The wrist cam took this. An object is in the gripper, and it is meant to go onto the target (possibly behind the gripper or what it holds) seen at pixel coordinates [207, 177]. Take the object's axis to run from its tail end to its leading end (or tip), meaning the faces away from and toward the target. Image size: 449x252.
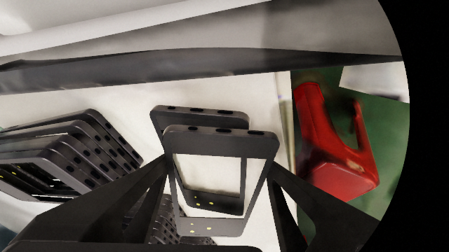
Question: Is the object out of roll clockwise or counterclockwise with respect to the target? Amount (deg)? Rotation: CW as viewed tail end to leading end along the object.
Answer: 8.3 degrees clockwise
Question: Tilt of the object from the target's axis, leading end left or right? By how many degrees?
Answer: 10.9 degrees left
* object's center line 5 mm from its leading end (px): (214, 200)
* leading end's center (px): (214, 195)
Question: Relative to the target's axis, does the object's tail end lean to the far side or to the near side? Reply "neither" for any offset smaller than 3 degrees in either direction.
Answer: near side
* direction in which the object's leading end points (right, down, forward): [-0.01, -0.62, 0.78]
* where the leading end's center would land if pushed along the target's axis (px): (218, 180)
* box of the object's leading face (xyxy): [163, 122, 280, 231]
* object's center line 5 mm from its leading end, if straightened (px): (213, 200)
